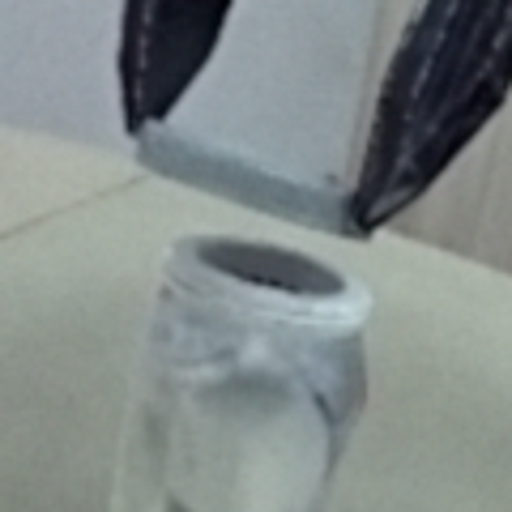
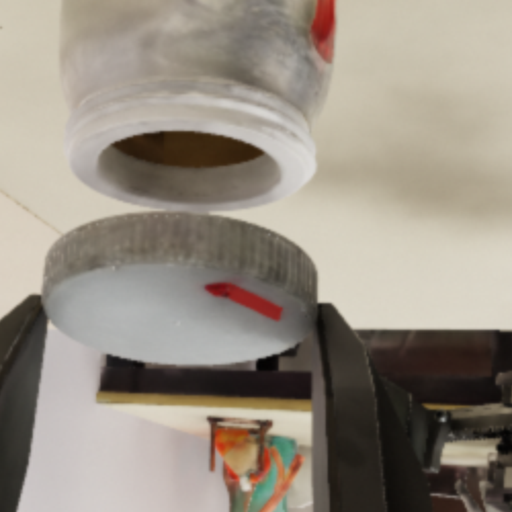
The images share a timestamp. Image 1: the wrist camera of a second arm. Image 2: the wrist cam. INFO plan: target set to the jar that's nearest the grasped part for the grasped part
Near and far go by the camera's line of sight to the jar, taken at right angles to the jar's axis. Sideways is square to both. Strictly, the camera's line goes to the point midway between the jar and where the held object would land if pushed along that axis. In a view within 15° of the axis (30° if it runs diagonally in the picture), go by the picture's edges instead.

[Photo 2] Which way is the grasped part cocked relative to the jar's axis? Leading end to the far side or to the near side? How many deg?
far side, 10.1 deg

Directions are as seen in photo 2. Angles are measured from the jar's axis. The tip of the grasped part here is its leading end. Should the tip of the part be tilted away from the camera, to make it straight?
No

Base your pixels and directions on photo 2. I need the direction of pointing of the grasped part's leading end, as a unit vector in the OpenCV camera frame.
[0.08, -0.89, 0.45]

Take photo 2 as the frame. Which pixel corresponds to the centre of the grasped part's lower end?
[179, 276]

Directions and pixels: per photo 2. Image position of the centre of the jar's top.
[186, 173]

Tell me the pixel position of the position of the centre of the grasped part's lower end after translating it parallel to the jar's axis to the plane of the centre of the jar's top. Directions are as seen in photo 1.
[240, 270]

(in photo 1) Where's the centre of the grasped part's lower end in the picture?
[253, 199]

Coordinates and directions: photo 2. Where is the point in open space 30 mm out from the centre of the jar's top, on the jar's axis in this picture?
[175, 337]

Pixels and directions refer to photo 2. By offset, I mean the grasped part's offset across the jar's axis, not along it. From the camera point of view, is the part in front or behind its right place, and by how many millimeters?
Behind, 11 mm

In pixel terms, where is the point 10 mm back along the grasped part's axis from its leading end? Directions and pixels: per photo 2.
[176, 325]

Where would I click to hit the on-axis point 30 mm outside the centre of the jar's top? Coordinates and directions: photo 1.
[295, 136]

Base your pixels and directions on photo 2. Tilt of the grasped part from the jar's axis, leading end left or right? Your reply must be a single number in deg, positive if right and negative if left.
-0.4

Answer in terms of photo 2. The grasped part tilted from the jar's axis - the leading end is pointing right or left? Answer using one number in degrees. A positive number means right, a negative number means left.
-0.4

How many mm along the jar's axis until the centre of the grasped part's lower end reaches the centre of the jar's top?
16 mm

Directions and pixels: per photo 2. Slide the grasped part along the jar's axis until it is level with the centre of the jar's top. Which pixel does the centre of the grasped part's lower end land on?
[185, 195]

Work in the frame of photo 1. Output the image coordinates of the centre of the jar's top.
[270, 265]

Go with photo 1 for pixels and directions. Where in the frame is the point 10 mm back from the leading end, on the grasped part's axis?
[266, 154]
